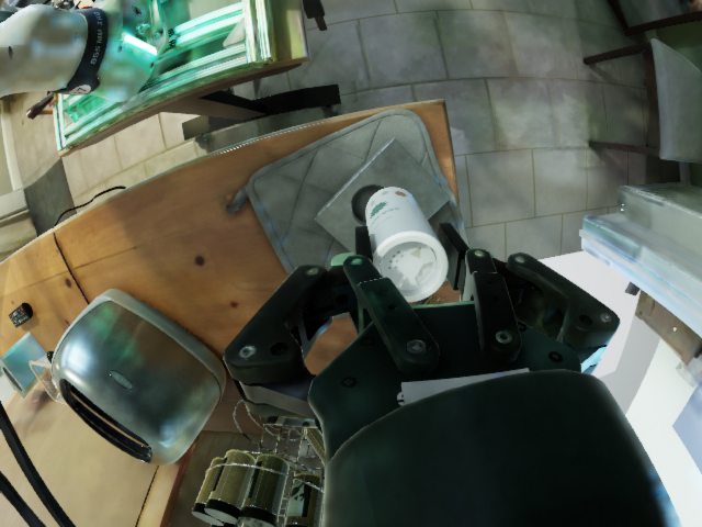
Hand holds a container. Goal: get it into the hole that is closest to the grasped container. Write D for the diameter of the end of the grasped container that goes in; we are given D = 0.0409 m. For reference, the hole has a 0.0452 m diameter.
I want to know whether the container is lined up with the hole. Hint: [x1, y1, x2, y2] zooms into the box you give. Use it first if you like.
[320, 110, 500, 290]
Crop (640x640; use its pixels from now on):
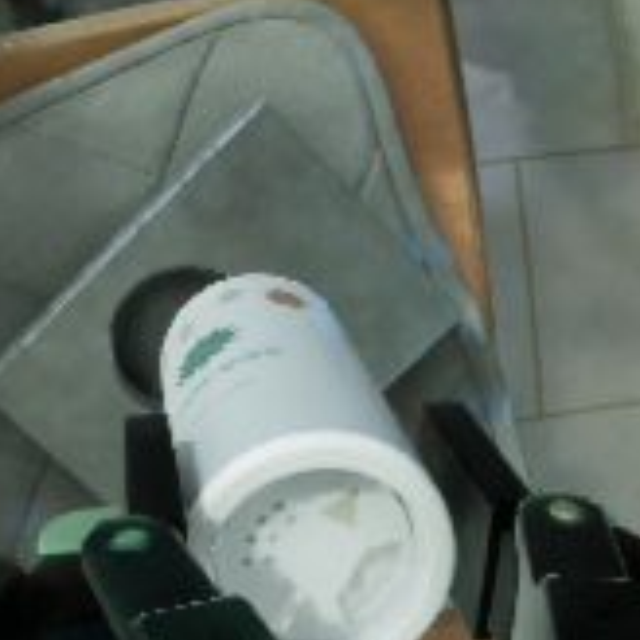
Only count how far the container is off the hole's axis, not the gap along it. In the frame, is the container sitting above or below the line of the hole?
Above
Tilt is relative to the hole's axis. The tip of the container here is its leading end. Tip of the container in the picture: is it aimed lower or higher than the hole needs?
higher
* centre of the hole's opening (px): [187, 344]
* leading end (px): [255, 364]
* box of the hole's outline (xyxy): [108, 266, 266, 420]
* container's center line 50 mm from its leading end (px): [284, 459]
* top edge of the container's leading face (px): [259, 274]
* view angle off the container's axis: 20°
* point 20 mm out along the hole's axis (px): [190, 361]
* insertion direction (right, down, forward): [0.04, -0.40, 0.91]
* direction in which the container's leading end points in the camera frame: [0.02, -0.49, 0.87]
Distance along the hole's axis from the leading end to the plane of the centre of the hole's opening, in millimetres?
Hard to tell from nearly end-on: roughly 57 to 89 mm. A side view would settle it.
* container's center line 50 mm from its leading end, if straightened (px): [281, 435]
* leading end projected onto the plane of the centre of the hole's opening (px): [231, 301]
